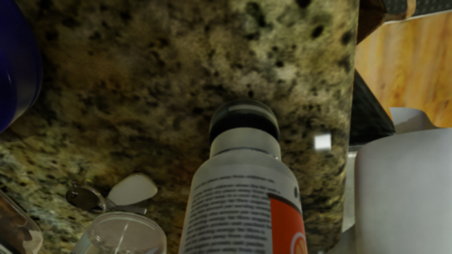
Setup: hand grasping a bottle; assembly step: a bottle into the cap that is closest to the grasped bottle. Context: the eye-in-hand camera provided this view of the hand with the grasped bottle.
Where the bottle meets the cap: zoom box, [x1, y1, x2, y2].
[170, 20, 360, 210]
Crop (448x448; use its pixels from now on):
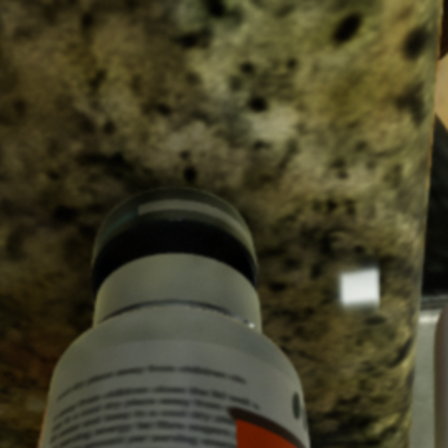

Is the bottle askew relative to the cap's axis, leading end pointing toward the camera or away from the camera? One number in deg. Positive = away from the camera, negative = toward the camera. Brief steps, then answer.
If it were straight, the bottle would be seen about 44° from end-on
It's seen about 50° from end-on
Its back end leans 50 - 44 = 6° away from the camera, so its leading end points toward the camera
=> -6

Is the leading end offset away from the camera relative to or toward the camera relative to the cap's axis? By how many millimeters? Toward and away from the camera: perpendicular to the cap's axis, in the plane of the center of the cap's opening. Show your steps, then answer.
Leading end at x=177, y=310, cap at x=173, y=286
Gap along the axis ≈ 8.2 mm
Pushed straight in, it lands at x=176, y=285
Its miss has a component of 0.8 px toward the camera
Scale that way ≈ 3.13 px/mm
Offset = 0.8 / 3.13 = 0.3 mm
=> Toward, 0.3 mm

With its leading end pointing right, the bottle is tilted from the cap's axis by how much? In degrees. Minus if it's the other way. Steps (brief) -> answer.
Leading end at x=177, y=310
30 mm back along its center line: x=173, y=428
If it were straight, that would be at x=179, y=419
The difference has a component of 5.9 px left
At about 5.2 px/mm, that's 5.9 / 5.2 = 1.1 mm
Its back end leans asin(1.1 / 30) = 2° that way, so its leading end points right
=> 2
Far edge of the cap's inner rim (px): x=174, y=340
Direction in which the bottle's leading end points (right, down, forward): [0.07, -0.71, 0.70]
